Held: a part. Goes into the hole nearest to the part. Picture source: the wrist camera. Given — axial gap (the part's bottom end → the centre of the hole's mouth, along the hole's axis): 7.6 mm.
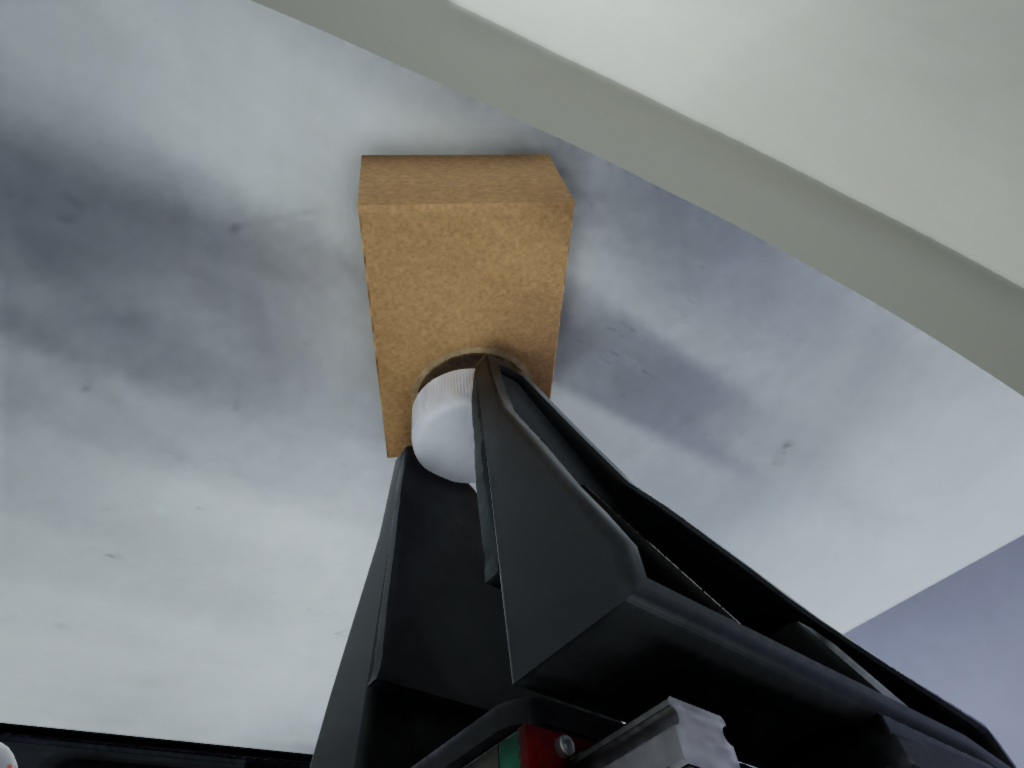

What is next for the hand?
Tilt the part's tail end 3° to the right and 2° further from the camera, pivoting on its leading end. Shift the part 1.7 mm to the right and 1.8 mm further from the camera. Then slide it straight in.
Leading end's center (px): [469, 413]
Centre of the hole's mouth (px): [473, 397]
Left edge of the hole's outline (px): [418, 406]
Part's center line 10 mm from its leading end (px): [471, 441]
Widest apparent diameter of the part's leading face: 114 px
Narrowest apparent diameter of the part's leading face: 85 px
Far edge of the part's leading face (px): [475, 453]
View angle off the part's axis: 41°
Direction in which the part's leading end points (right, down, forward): [-0.10, -0.62, 0.78]
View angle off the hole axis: 42°
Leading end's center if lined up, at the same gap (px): [476, 417]
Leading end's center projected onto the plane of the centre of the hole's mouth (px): [466, 393]
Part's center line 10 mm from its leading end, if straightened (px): [473, 442]
